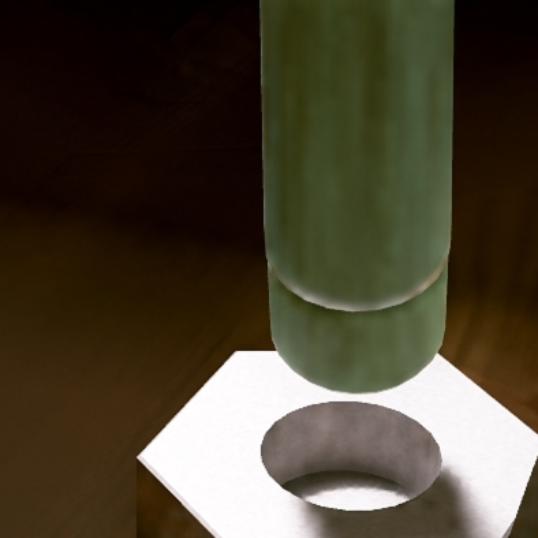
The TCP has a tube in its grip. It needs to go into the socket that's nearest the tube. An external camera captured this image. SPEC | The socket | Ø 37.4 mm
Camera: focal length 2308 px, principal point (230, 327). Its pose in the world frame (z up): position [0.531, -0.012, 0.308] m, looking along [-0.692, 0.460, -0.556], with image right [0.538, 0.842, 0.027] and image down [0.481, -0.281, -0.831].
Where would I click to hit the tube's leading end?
(357, 332)
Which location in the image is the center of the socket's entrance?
(351, 453)
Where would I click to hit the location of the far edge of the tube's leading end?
(360, 270)
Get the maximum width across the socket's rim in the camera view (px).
183 px
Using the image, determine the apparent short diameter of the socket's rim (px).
109 px
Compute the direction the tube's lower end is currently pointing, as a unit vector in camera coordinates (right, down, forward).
[0.04, 0.66, 0.75]
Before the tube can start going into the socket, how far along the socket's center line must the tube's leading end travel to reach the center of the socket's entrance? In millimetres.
30.3 mm
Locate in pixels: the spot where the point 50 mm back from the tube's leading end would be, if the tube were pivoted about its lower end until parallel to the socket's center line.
(372, 111)
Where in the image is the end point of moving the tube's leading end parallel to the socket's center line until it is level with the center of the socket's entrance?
(349, 453)
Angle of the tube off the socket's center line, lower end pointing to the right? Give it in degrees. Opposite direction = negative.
+3
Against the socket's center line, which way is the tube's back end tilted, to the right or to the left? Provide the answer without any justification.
left
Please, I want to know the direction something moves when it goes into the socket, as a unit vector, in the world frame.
[0.00, 0.00, -1.00]
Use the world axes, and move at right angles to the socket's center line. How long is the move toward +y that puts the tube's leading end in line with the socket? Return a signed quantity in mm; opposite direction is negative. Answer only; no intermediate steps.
+0.4
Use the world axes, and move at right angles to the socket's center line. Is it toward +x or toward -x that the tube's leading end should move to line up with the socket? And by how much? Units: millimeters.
+x, 0.2 mm
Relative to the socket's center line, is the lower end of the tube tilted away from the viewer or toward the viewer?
away
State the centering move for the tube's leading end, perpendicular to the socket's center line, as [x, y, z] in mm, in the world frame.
[0.2, 0.4, 0.0]
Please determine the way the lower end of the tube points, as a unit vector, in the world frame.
[-0.18, 0.20, -0.96]
